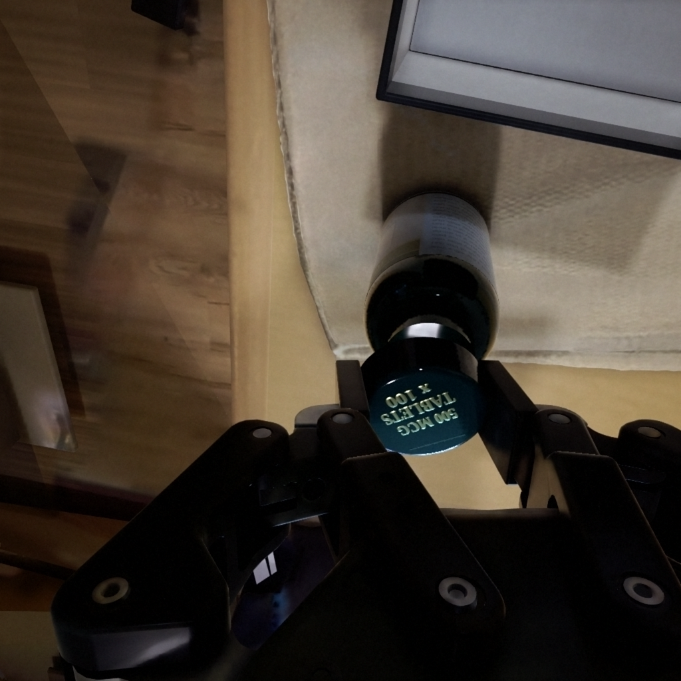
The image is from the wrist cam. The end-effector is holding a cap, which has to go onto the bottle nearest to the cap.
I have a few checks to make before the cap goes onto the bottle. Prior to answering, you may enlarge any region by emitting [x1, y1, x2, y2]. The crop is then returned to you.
[310, 270, 520, 480]
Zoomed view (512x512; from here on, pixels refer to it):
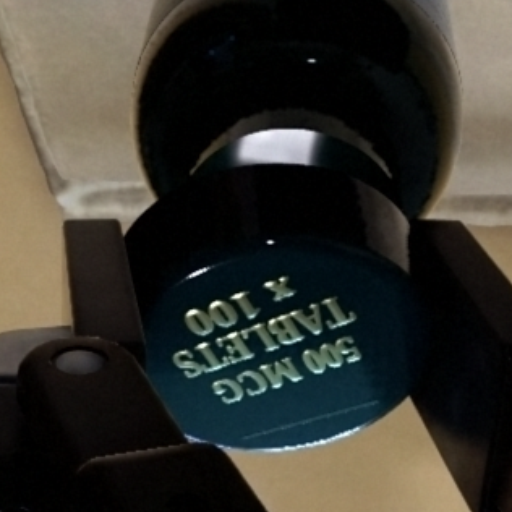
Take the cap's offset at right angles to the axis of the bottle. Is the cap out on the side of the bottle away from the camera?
Yes
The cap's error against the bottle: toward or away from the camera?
Away
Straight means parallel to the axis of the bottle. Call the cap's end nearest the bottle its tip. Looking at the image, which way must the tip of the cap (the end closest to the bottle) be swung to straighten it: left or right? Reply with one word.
right
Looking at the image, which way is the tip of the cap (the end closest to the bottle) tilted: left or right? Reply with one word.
left
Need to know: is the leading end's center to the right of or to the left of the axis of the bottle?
left
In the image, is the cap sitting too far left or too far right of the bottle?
Left
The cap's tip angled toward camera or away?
toward
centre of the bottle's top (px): (289, 224)
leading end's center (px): (263, 275)
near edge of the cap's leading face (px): (270, 159)
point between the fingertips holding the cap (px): (255, 284)
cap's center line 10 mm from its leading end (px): (271, 333)
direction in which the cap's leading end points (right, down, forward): [0.01, -0.65, 0.76]
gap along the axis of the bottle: 10.3 mm
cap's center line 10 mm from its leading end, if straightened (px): (260, 325)
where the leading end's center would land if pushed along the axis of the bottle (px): (265, 229)
